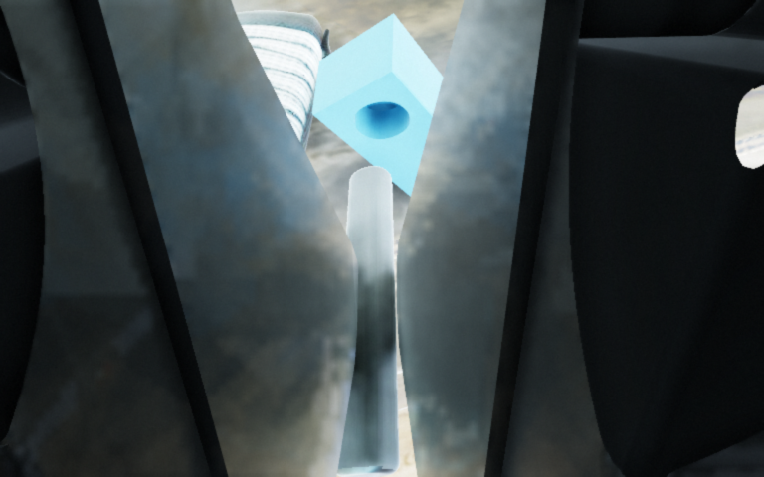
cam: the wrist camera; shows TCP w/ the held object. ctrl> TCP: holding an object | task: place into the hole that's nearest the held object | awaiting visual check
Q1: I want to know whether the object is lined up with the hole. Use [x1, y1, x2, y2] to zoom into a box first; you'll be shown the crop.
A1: [260, 60, 550, 350]
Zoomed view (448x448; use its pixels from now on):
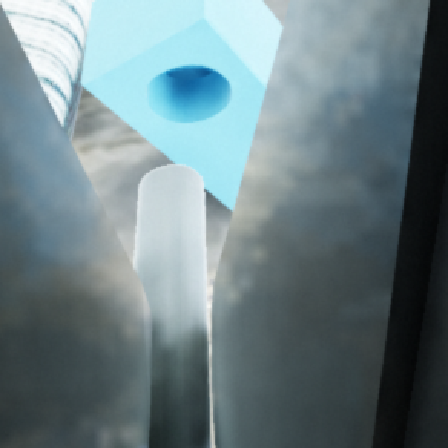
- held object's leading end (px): x=171, y=180
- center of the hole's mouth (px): x=188, y=95
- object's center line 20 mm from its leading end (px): x=169, y=277
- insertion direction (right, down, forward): [0.03, -0.88, 0.47]
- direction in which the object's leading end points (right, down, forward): [0.00, -0.84, 0.55]
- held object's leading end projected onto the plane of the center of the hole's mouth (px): x=175, y=97
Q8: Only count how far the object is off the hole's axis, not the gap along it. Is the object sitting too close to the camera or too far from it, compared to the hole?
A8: Too far
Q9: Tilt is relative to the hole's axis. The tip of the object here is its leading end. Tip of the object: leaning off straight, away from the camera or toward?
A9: Away
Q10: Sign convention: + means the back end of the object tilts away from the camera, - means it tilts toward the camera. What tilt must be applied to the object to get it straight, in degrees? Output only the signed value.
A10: +5
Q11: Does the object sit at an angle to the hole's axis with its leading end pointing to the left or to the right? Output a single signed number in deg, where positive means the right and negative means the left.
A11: -2
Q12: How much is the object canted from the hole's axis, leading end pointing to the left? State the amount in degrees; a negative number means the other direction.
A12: 2
